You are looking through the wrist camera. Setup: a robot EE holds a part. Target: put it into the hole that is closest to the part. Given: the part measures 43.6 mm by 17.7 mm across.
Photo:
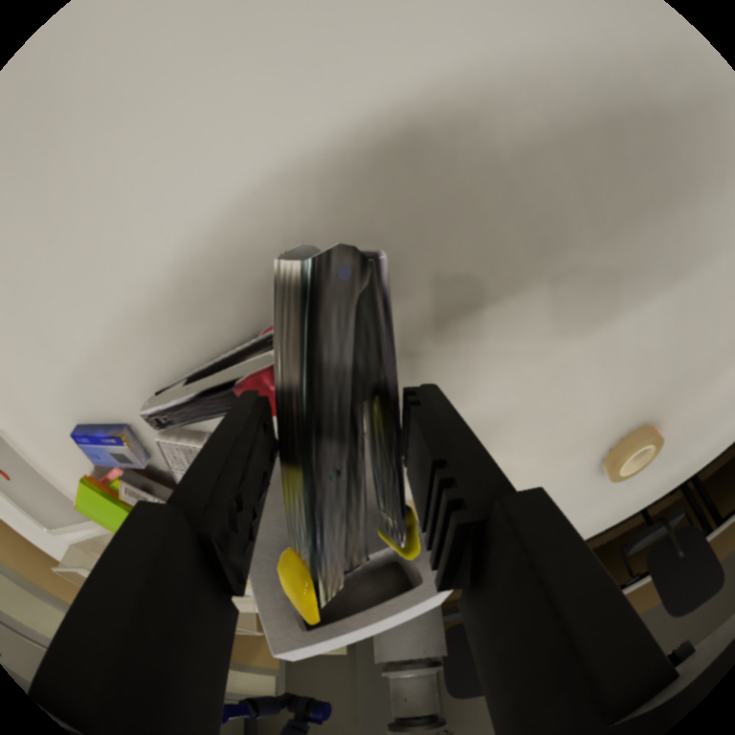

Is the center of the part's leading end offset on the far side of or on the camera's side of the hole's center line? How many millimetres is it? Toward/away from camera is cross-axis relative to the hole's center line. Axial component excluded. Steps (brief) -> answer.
Leading end at (353, 572), hole at (354, 587)
Gap along the axis ≈ 9.9 mm
Pushed straight in, it lands at (354, 580)
Its miss has a component of 6.5 px away from the camera
Scale that way ≈ 2.66 px/mm
Offset = 6.5 / 2.66 = 2.4 mm
=> Far side, 2.4 mm

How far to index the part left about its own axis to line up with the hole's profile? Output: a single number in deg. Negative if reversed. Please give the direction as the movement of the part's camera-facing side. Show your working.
Across its leading end, its midline runs from (293, 605) to (404, 539)
Matched to the hole, that would run from (287, 592) to (413, 550)
So it's rolled about 14° right
=> 14

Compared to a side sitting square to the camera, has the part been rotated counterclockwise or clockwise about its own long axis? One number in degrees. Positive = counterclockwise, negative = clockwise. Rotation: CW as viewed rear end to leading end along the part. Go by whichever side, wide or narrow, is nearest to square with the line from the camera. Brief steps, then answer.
Across its leading end, its midline runs from (293, 605) to (404, 539)
Square to the camera, that would run from (285, 575) to (420, 564)
So it's rolled about 32° counterclockwise
=> 32

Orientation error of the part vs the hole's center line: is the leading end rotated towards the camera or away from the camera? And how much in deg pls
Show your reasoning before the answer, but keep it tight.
Leading end at (353, 572)
50 mm back along its center line: (343, 452)
If it were straight, that would be at (342, 494)
The difference has a component of 44.8 px away from the camera
At about 3.96 px/mm, that's 44.8 / 3.96 = 11.3 mm
Its rear end leans asin(11.3 / 50) = 13° that way, so its leading end points towards the camera
=> Towards, 13 deg

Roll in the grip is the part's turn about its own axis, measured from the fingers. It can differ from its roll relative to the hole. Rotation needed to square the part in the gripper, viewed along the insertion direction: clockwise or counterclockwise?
Clockwise

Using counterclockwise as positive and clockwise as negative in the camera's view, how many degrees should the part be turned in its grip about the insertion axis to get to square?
-33°

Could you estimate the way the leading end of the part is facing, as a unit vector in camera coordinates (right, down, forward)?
[0.02, 0.92, 0.39]
